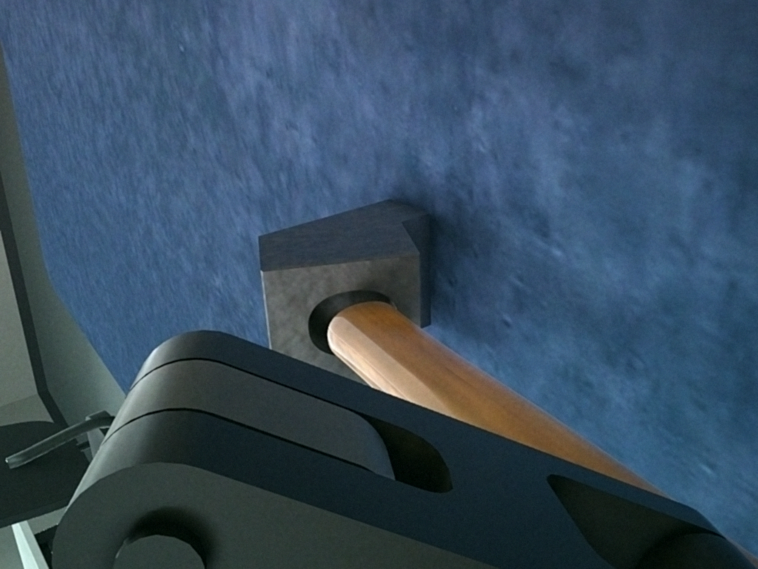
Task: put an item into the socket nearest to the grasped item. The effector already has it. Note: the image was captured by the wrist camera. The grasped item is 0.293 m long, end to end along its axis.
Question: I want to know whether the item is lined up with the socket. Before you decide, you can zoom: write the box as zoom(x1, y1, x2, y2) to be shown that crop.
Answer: zoom(160, 199, 530, 569)
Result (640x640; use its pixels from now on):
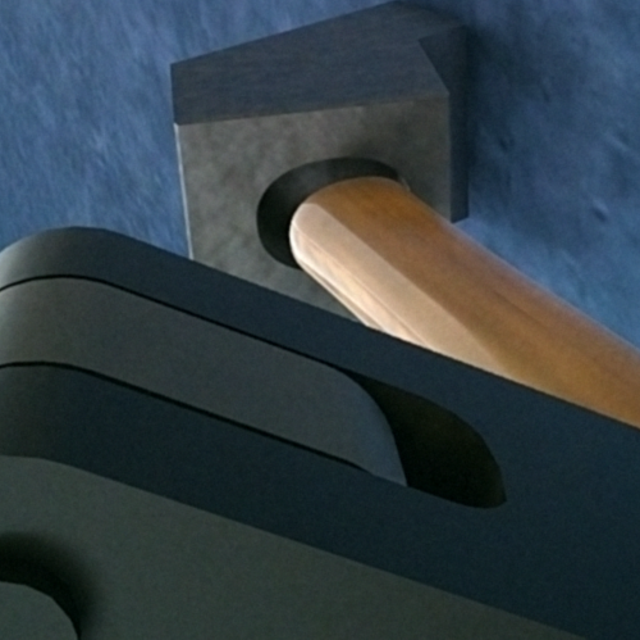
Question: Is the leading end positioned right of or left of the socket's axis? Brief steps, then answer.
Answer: Leading end at [351, 225], socket at [334, 215]
Gap along the axis ≈ 5.3 mm
Pushed straight in, it lands at [347, 213]
Its miss has a component of 12.8 px right
Scale that way ≈ 4.89 px/mm
Offset = 12.8 / 4.89 = 2.6 mm
Answer: Right
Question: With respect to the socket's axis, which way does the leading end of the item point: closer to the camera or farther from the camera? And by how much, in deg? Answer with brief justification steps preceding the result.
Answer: Leading end at [351, 225]
50 mm back along its center line: [449, 306]
If it were straight, that would be at [397, 362]
The difference has a component of 30.8 px closer to the camera
At about 5.04 px/mm, that's 30.8 / 5.04 = 6.1 mm
Its back end leans asin(6.1 / 50) = 7° that way, so its leading end points farther from the camera
Answer: Farther, 7 degrees
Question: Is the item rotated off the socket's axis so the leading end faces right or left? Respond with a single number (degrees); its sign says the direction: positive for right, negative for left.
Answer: -13
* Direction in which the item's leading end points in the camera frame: [-0.34, -0.22, 0.91]
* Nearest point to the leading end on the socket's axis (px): [338, 226]
